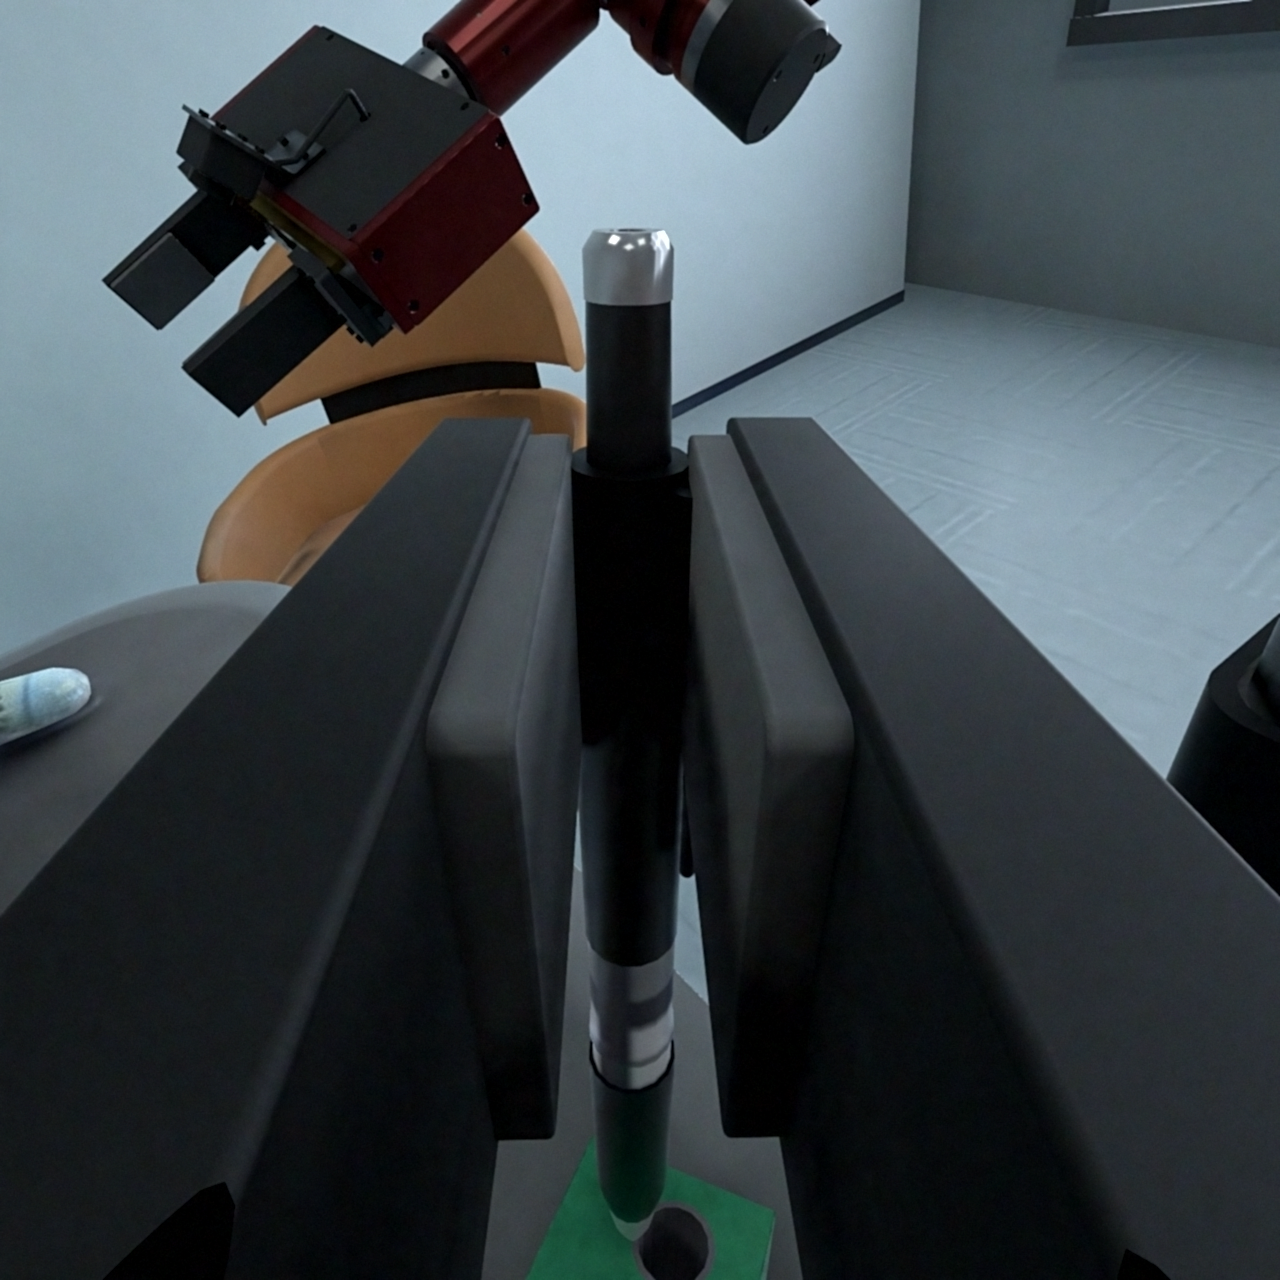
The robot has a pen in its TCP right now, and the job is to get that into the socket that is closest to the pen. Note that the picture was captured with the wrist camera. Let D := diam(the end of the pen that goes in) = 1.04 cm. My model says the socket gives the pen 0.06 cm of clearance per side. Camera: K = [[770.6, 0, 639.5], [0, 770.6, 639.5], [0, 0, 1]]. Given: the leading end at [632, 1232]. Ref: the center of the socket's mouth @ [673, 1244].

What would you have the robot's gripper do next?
Swing the pen's back end 8° away from the camera, pivoting on its leading end. Shift the pen 6.8 mm right and 0.9 mm away from the camera. Then guide it straight in.

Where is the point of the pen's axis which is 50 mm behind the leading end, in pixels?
[631, 1058]

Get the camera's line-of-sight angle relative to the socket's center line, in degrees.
28°

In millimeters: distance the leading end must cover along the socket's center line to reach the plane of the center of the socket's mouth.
4.2 mm

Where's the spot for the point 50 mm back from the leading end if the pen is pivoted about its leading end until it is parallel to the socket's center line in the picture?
[638, 1010]

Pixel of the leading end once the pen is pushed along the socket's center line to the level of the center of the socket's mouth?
[632, 1247]
